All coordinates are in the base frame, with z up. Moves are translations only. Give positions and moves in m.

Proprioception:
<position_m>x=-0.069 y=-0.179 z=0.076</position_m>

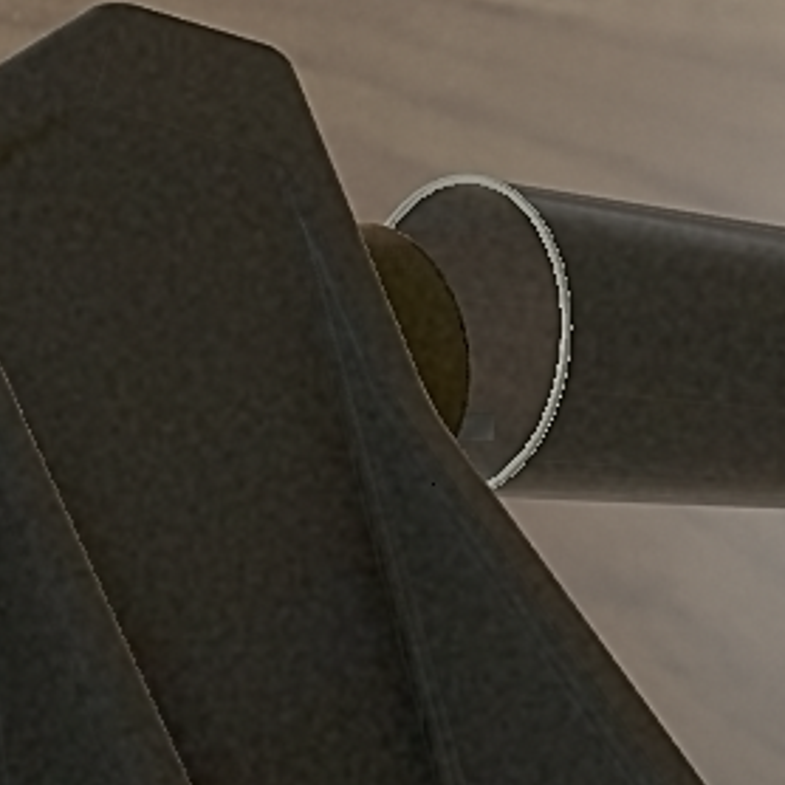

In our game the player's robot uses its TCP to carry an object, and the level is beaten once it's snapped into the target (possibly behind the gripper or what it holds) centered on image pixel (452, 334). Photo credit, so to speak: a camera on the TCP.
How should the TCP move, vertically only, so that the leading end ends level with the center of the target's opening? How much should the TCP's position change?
x=0.000 y=0.000 z=-0.004
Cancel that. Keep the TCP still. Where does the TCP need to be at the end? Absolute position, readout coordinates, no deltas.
x=-0.069 y=-0.179 z=0.076
